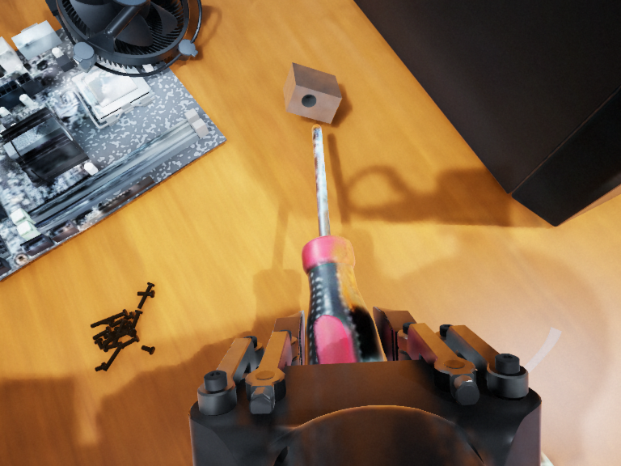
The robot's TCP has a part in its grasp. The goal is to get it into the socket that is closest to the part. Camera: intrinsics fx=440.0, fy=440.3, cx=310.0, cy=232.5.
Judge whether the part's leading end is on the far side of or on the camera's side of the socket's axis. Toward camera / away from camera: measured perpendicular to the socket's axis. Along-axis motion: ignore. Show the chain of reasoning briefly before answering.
Leading end at x=316, y=126, socket at x=309, y=100
Gap along the axis ≈ 18.6 mm
Pushed straight in, it lands at x=313, y=112
Its miss has a component of 12.1 px away from the camera
Scale that way ≈ 1.27 px/mm
Offset = 12.1 / 1.27 = 9.5 mm
=> far side
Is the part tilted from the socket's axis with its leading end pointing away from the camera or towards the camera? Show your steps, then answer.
Leading end at x=316, y=126
50 mm back along its center line: x=324, y=184
If it were straight, that would be at x=325, y=171
The difference has a component of 13.7 px away from the camera
At about 1.26 px/mm, that's 13.7 / 1.26 = 10.9 mm
Its rear end leans asin(10.9 / 50) = 13° that way, so its leading end points towards the camera
=> towards
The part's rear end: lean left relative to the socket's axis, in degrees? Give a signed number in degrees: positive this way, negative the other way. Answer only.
3
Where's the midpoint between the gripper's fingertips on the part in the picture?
x=338, y=313
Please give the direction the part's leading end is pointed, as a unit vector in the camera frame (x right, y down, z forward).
[-0.10, -0.85, 0.52]
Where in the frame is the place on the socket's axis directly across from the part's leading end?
x=311, y=115
